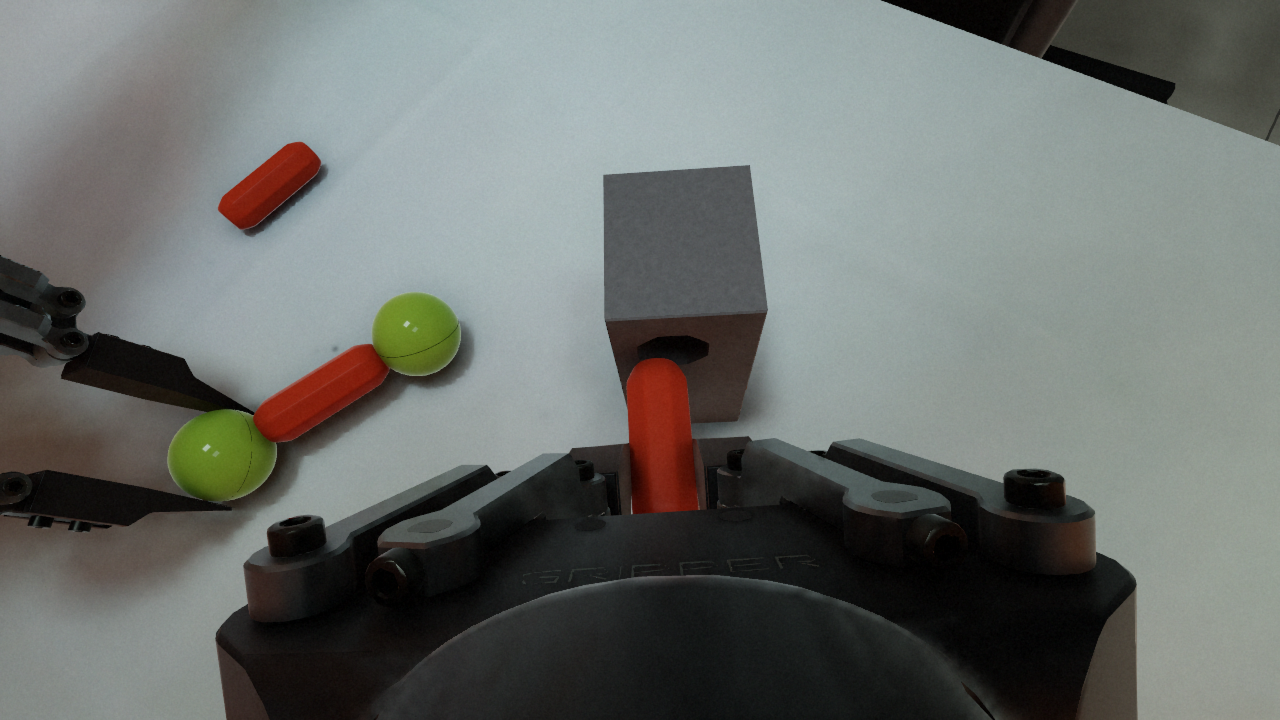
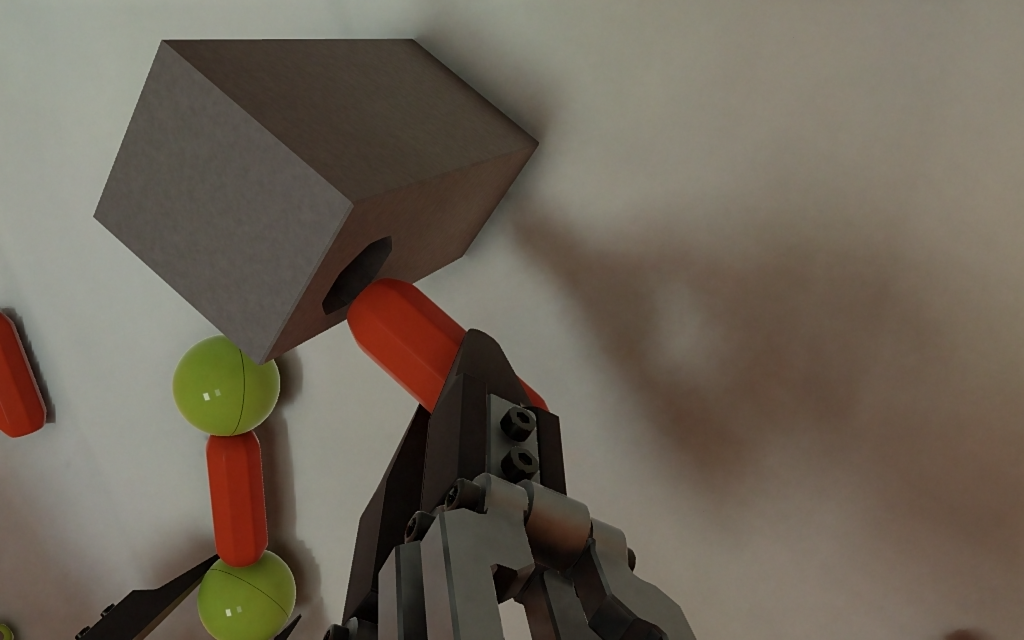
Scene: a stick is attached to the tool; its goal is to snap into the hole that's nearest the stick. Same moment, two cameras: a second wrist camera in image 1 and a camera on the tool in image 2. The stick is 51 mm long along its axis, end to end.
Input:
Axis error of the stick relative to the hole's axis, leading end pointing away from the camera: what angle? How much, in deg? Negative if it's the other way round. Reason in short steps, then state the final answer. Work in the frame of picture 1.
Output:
If it were straight, the stick would be seen about 67° from end-on
It's seen about 64° from end-on
Its back end leans 67 - 64 = 3° nearer to the camera, so its leading end points further from the camera
Final answer: +3

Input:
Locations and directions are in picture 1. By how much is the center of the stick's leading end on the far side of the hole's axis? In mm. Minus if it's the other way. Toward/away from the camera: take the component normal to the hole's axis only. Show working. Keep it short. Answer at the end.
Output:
Picture 1: leading end at (655, 366), hole at (673, 351)
Picture 2: leading end at (366, 298), hole at (358, 275)
Let g be the gap along the axis, d the offset away from picture 1's camera, and s the offset to the right in picture 1
s ≈ -5.4 mm
In picture 1 it looks 4.3 mm out along the axis: 0.91 g + 0.41 d + 0.01 s = 4.3
In picture 2 it looks 2.7 mm across the axis (down is positive): -0.54 d - 0.84 s = 2.7
Solving: g = 3.3 mm, d = 3.4 mm
Final answer: +3.4

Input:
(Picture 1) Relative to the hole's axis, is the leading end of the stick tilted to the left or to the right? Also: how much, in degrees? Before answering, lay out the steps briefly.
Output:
Leading end at (655, 366)
30 mm back along its center line: (662, 463)
If it were straight, that would be at (659, 465)
The difference has a component of 2.7 px to the right
At about 3.58 px/mm, that's 2.7 / 3.58 = 0.8 mm
Its back end leans asin(0.8 / 30) = 2° that way, so its leading end points to the left
Final answer: Left, 2 degrees

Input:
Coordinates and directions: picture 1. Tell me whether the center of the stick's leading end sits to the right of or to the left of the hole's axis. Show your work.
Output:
Leading end at (655, 366), hole at (673, 351)
Gap along the axis ≈ 3.2 mm
Pushed straight in, it lands at (655, 356)
Its miss has a component of 18.2 px to the left
Scale that way ≈ 3.34 px/mm
Offset = 18.2 / 3.34 = 5.4 mm
Final answer: Left
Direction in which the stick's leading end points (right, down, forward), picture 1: [-0.05, -0.89, 0.45]
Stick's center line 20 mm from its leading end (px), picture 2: (431, 357)
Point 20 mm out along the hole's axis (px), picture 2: (427, 335)
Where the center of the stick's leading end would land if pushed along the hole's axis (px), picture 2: (355, 289)

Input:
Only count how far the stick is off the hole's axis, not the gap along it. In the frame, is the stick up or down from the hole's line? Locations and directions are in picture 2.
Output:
It's down from the line in the frame.

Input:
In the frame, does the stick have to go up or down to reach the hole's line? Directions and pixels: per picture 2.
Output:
It has to go up in the frame.
